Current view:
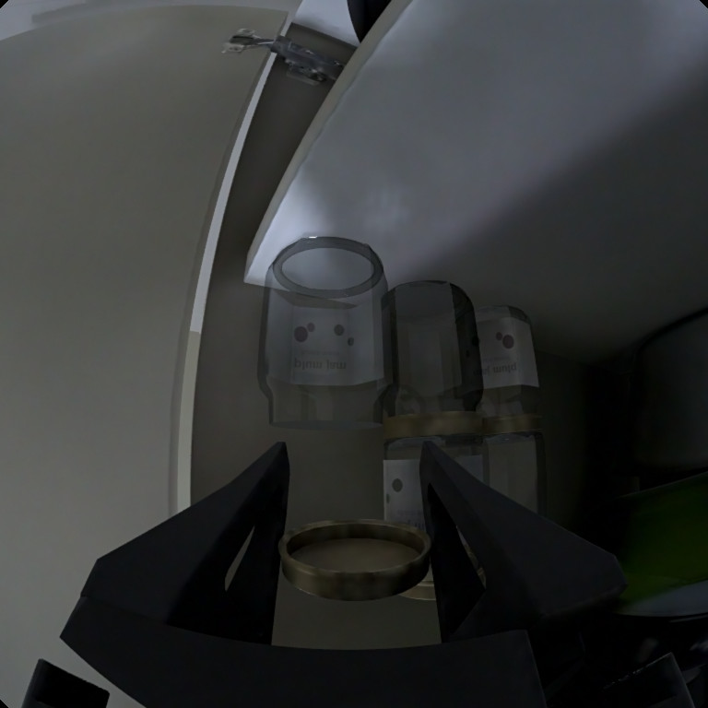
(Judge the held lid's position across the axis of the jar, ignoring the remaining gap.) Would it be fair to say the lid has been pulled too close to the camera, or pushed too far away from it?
pulled

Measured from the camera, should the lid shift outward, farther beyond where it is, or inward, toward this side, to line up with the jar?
Outward

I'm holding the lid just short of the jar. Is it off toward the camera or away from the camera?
It's off toward the camera.

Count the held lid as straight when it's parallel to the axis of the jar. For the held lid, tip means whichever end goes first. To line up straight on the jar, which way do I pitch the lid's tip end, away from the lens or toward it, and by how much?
Away from the lens, 7°

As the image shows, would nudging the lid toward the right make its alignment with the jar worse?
Yes

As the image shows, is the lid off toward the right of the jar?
Yes

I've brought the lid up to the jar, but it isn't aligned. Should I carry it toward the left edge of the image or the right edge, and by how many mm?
The left edge, 9.6 mm
